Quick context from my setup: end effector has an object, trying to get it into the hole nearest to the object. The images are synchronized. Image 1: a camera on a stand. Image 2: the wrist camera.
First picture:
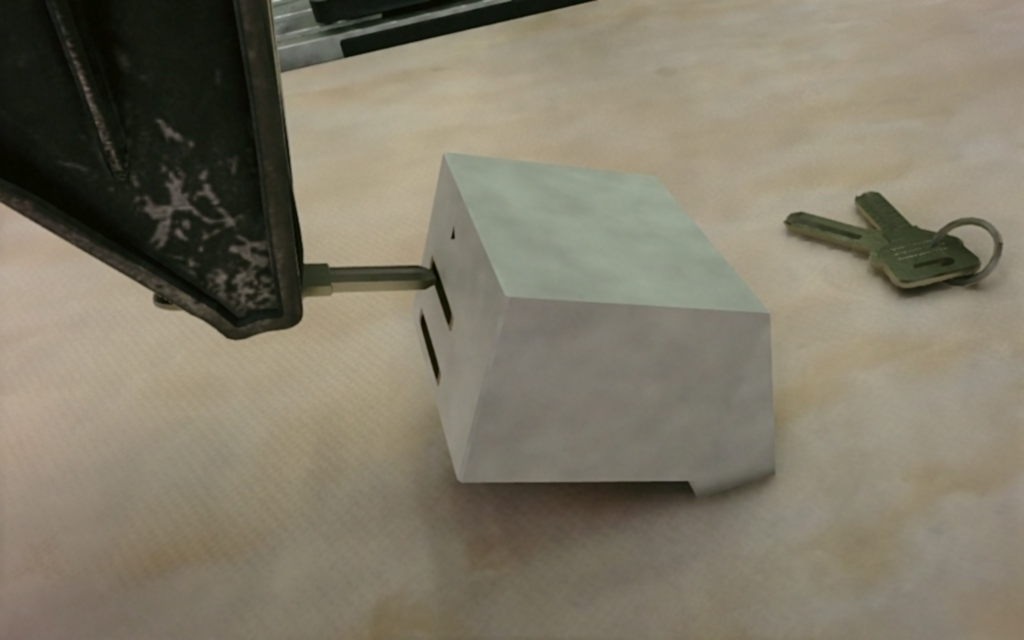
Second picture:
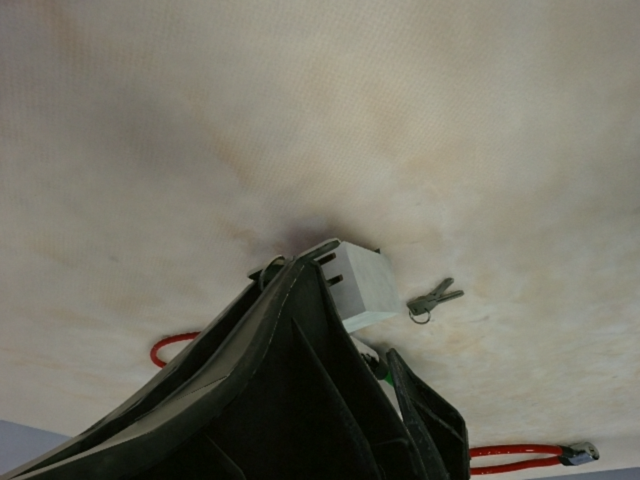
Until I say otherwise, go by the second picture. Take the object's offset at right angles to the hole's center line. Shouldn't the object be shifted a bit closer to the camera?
No
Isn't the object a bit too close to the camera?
Yes
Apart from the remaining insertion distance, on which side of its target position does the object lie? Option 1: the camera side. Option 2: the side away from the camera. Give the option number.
1
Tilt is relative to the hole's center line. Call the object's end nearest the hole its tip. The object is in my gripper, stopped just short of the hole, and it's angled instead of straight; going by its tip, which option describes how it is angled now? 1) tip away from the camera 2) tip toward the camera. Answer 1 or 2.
2
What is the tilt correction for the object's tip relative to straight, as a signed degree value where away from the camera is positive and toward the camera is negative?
+3°
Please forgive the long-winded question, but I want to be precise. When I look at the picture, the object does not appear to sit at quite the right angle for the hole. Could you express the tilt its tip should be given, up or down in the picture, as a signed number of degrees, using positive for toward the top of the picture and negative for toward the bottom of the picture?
+6°
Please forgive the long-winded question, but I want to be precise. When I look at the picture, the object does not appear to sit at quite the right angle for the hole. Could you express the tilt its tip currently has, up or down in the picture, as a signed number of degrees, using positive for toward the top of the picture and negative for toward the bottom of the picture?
-6°
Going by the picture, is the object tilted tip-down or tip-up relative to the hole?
tip-down
